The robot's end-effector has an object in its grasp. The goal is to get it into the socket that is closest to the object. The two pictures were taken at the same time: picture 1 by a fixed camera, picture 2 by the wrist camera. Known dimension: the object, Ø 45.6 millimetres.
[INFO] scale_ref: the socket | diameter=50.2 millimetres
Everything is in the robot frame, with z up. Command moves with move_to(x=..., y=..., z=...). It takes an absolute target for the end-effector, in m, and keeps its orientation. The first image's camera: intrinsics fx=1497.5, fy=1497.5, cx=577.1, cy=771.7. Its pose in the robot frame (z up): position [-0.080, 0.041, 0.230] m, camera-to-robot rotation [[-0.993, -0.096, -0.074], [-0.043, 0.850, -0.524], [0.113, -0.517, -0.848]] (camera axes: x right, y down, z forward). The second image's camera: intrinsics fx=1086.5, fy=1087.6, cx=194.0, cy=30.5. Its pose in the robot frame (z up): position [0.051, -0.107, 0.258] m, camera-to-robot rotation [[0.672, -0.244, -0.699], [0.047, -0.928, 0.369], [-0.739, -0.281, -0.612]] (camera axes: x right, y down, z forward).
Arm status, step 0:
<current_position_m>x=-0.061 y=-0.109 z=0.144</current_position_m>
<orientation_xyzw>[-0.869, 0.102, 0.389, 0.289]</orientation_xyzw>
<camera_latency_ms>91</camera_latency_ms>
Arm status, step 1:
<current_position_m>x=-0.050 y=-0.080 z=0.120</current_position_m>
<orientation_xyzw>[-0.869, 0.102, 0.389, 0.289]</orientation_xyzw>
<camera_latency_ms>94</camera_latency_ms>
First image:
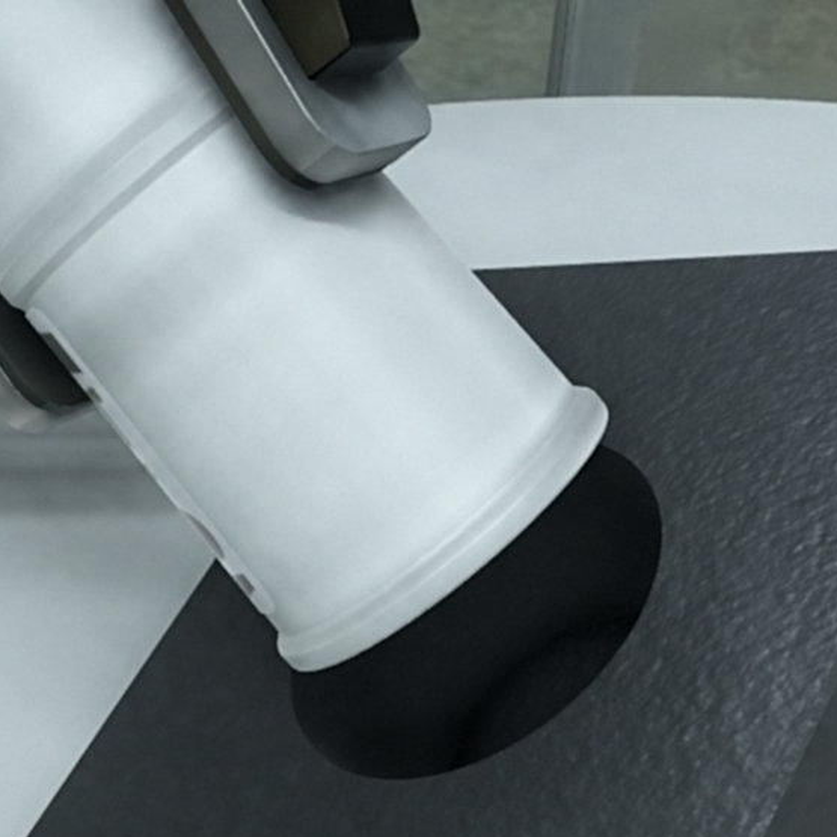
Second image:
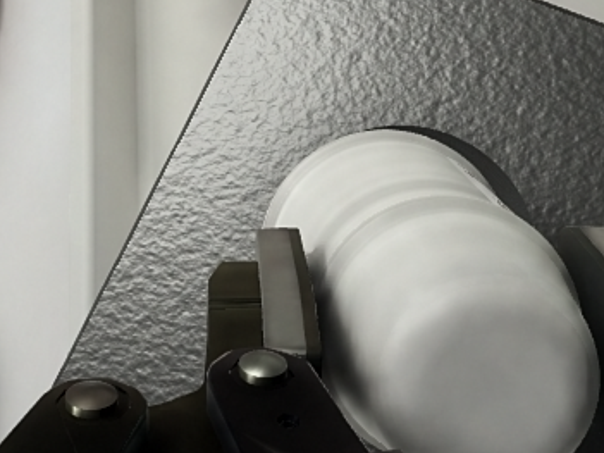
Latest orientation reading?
[-0.869, 0.102, 0.389, 0.289]
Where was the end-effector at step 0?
x=-0.061 y=-0.109 z=0.144
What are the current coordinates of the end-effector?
x=-0.050 y=-0.080 z=0.120
